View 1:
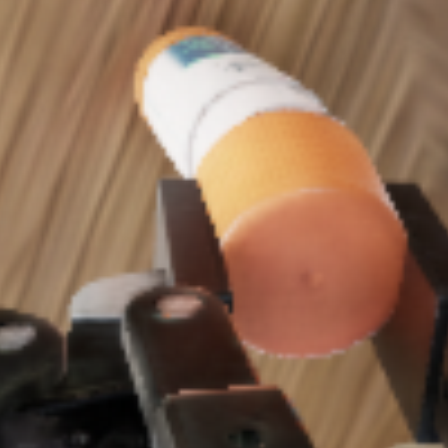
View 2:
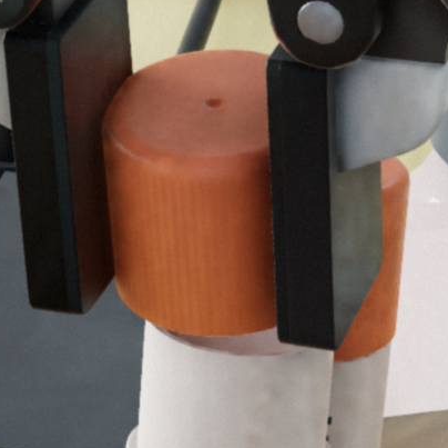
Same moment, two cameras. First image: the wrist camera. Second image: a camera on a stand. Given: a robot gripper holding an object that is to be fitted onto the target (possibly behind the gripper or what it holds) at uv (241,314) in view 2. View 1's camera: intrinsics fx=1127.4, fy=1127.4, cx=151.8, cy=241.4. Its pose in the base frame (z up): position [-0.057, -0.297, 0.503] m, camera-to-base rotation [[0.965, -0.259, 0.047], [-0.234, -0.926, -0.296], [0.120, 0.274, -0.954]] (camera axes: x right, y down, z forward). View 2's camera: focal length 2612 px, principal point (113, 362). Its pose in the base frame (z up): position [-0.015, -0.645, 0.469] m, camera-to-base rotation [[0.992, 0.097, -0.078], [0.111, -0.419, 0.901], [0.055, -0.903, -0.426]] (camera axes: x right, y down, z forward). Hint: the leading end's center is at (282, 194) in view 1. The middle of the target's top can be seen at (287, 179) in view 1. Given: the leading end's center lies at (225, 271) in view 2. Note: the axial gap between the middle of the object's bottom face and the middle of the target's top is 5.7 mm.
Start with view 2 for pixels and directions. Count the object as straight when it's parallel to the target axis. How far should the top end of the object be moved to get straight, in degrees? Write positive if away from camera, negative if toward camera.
+12°
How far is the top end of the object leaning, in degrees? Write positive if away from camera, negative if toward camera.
-12°
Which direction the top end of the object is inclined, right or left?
It is inclined to the left.
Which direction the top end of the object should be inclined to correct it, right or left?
It should be inclined to the right.
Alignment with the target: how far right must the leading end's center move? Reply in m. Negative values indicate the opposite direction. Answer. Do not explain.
0.0023
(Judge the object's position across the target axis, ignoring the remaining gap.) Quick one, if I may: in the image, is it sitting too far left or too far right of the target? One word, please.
left
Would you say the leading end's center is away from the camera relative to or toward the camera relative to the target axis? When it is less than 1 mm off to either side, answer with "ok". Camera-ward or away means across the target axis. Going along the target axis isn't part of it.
ok
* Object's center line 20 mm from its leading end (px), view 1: (305, 261)
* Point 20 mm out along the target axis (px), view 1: (321, 211)
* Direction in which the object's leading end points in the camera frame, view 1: [-0.06, -0.49, 0.87]
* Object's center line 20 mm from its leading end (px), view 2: (216, 134)
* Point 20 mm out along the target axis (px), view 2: (253, 164)
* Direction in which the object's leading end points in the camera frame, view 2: [0.08, 0.80, 0.60]
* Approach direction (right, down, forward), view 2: [-0.05, 0.90, 0.43]
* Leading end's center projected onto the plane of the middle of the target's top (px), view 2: (222, 313)
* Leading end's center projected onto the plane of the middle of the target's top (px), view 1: (273, 185)
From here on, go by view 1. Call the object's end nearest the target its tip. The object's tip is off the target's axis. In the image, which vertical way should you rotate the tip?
Down
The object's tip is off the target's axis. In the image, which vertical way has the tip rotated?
Up
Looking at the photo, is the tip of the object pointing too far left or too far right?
It's pointing too far right.
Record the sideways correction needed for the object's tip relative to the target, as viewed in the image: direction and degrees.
Left, 3°
